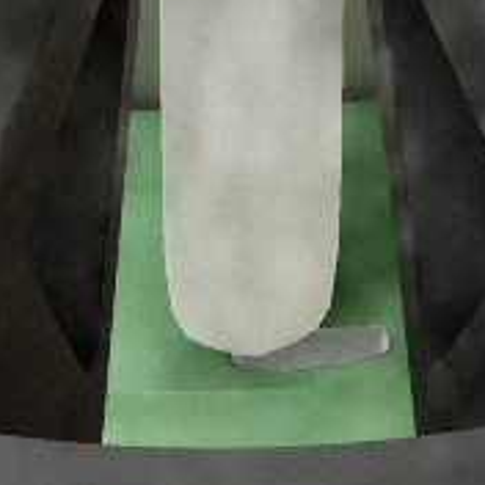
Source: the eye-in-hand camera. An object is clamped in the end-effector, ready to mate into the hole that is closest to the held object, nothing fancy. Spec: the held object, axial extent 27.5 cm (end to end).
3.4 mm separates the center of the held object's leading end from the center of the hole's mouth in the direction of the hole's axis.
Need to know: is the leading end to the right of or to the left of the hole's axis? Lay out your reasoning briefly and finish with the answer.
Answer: Leading end at [251, 337], hole at [310, 348]
Gap along the axis ≈ 3.4 mm
Pushed straight in, it lands at [251, 347]
Its miss has a component of 59.4 px to the left
Scale that way ≈ 5.91 px/mm
Offset = 59.4 / 5.91 = 10.1 mm
=> left
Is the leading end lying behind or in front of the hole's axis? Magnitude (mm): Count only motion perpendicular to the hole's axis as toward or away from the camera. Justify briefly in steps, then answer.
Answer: Leading end at [251, 337], hole at [310, 348]
Gap along the axis ≈ 3.4 mm
Pushed straight in, it lands at [251, 347]
Its miss has a component of 0.5 px away from the viewer
Scale that way ≈ 4.46 px/mm
Offset = 0.5 / 4.46 = 0.1 mm
=> behind, 0.1 mm
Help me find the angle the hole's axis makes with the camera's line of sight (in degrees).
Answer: 31°
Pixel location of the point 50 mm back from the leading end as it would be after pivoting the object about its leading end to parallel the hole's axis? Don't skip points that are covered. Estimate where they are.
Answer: [250, 159]
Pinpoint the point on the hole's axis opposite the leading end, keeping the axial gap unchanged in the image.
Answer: [311, 338]
